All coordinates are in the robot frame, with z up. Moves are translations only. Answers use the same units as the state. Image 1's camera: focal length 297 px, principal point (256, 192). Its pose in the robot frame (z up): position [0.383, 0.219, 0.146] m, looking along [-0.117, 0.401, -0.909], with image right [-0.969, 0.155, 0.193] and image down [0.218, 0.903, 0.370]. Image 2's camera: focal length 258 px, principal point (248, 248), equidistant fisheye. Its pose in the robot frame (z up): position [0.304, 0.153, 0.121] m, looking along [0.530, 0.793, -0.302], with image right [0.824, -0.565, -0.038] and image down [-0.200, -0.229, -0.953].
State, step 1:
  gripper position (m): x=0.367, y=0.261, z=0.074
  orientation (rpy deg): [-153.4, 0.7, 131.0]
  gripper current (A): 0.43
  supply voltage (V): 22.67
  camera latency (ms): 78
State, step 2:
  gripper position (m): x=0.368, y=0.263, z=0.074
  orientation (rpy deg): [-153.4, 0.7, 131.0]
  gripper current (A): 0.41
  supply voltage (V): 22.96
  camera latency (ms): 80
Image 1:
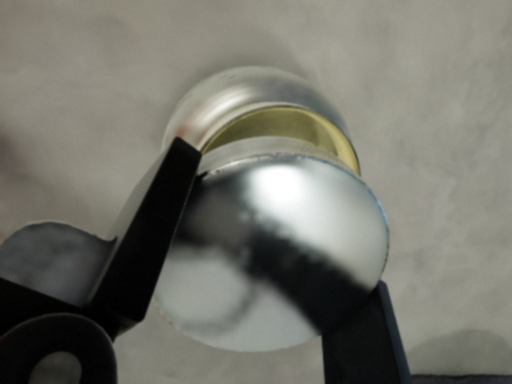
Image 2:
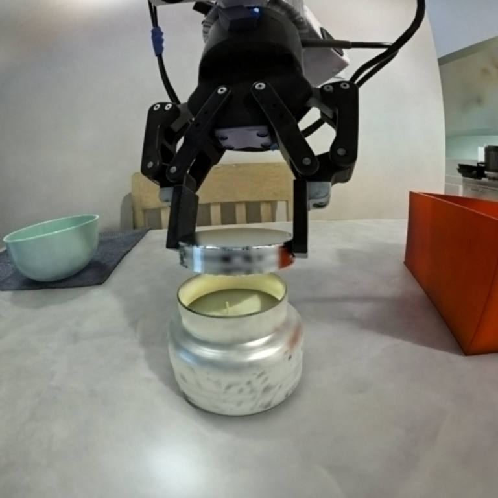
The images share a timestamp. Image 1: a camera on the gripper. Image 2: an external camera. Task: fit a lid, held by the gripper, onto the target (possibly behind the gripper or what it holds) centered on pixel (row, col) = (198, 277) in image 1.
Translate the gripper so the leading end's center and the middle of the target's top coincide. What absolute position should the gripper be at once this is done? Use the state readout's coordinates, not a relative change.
x=0.360, y=0.256, z=0.061
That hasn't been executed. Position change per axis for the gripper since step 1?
x=0.001, y=0.002, z=0.000
